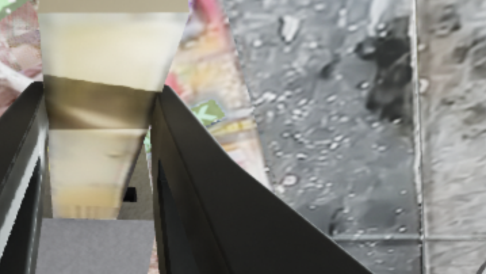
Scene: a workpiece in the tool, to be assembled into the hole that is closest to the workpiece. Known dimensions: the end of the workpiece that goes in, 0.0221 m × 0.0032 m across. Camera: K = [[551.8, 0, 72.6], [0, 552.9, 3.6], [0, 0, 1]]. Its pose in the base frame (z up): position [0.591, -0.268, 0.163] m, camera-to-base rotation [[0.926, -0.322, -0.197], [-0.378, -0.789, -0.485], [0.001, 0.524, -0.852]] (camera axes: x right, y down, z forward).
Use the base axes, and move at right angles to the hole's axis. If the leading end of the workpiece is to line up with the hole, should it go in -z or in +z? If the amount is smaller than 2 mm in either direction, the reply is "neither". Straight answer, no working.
-z

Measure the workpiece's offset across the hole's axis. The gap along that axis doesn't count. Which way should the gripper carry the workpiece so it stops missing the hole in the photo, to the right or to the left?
It should carry it to the right.

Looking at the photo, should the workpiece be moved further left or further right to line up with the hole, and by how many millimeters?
Further right, 5.2 mm

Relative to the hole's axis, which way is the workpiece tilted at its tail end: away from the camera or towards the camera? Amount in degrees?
24.8° towards

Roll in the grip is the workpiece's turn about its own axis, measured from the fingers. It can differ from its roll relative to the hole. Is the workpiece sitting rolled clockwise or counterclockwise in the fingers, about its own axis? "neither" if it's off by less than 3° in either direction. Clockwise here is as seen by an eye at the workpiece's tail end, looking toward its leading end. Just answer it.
neither

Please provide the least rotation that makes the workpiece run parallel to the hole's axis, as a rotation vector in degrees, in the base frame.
[-22, 10, -2]

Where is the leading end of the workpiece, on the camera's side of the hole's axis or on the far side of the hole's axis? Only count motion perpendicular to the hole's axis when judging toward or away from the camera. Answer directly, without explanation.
camera's side

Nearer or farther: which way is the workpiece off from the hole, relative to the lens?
Nearer

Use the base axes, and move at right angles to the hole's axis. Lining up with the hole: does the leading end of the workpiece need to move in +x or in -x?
+x

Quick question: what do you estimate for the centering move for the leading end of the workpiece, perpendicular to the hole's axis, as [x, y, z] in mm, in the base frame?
[5.8, -2.7, -10.5]

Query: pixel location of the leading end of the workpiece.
(84, 214)

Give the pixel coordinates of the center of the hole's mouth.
(101, 193)

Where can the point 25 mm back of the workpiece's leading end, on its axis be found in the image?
(86, 195)

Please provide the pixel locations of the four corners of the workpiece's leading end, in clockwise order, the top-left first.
(53, 208), (116, 210), (116, 220), (52, 218)

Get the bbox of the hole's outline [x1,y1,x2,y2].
[66, 185, 137, 202]

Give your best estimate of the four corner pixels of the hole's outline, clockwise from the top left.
(66, 185), (135, 187), (137, 202), (66, 200)

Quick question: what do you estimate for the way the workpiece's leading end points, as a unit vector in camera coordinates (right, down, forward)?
[-0.01, 0.56, 0.83]

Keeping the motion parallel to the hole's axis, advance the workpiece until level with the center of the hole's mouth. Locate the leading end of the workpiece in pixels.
(84, 217)

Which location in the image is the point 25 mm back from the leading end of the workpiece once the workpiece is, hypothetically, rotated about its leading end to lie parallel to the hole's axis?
(88, 163)

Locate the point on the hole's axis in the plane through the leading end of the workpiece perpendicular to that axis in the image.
(101, 190)
